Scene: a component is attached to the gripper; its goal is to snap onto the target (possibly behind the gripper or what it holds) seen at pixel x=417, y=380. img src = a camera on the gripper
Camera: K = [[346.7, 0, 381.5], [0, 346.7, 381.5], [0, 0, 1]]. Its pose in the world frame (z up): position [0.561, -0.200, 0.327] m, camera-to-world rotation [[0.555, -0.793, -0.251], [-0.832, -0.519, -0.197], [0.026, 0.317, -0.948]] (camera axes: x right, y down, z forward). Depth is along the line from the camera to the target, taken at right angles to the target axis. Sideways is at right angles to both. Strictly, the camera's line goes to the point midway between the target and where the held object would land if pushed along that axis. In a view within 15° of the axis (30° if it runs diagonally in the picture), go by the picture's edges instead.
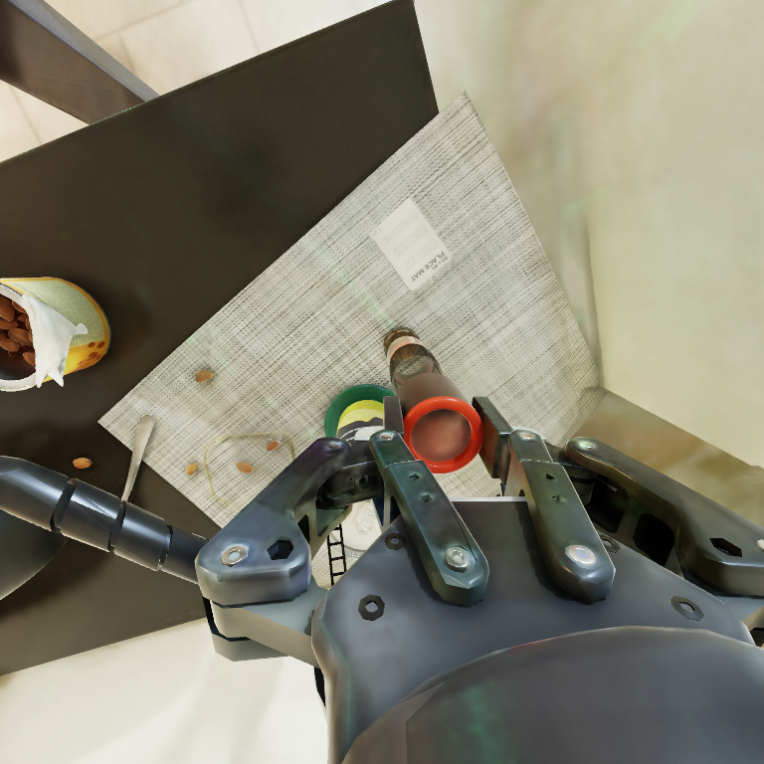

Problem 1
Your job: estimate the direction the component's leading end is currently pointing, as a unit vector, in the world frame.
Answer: [0.01, -0.01, -1.00]
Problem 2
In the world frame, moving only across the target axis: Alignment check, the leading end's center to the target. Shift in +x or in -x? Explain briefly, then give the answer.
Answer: Move right ≈ -0.1 mm, along [0.83, -0.56, 0.00]
Move away from the camera ≈ -4.3 mm, along [-0.56, -0.83, 0.00]
x: -0.1 × 0.83 + -4.3 × -0.56 = 2.3 mm
=> +x
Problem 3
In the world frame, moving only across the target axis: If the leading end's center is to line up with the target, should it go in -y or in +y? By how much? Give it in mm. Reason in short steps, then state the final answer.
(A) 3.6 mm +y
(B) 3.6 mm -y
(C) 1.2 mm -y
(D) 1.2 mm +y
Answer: Move right ≈ -0.1 mm, along [0.83, -0.56, 0.00]
Move away from the camera ≈ -4.3 mm, along [-0.56, -0.83, 0.00]
y: -0.1 × -0.56 + -4.3 × -0.83 = 3.6 mm
=> A
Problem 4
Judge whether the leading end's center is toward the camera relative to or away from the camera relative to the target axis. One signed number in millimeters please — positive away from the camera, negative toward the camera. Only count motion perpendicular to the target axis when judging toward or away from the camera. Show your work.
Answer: Leading end at (428, 406), target at (417, 380)
Gap along the axis ≈ 33.0 mm
Pushed straight on, it lands at (420, 386)
Its miss has a component of 6.5 px away from the camera
Scale that way ≈ 1.49 px/mm
Offset = 6.5 / 1.49 = 4.4 mm
=> 4.4
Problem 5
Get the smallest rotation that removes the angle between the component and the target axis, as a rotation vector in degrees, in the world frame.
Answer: [1, 0, 0]
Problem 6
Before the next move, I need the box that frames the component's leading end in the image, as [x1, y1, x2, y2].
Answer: [392, 372, 463, 439]
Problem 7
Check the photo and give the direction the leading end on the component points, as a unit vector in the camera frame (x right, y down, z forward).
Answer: [-0.01, -0.32, 0.95]
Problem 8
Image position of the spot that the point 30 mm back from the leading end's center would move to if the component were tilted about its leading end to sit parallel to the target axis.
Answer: (438, 432)
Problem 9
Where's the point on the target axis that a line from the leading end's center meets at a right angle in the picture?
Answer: (425, 400)
